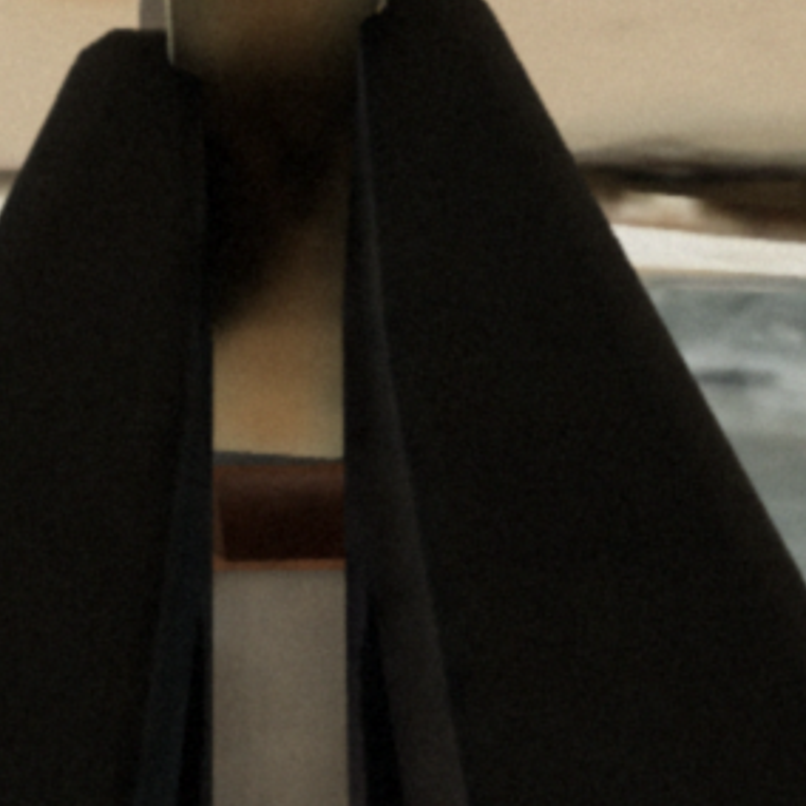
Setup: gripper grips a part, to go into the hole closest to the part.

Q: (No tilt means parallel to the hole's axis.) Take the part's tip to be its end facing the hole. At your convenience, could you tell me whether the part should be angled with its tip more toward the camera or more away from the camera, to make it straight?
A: Away
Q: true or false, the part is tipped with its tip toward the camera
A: true
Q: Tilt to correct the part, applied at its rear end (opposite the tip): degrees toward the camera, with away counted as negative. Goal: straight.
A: 7.0°
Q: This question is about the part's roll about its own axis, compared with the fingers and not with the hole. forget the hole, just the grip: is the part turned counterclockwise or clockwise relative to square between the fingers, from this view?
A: clockwise
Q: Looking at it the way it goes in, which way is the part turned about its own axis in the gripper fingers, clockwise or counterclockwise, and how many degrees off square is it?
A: 5.0° clockwise
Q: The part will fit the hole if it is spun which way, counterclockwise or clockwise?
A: counterclockwise
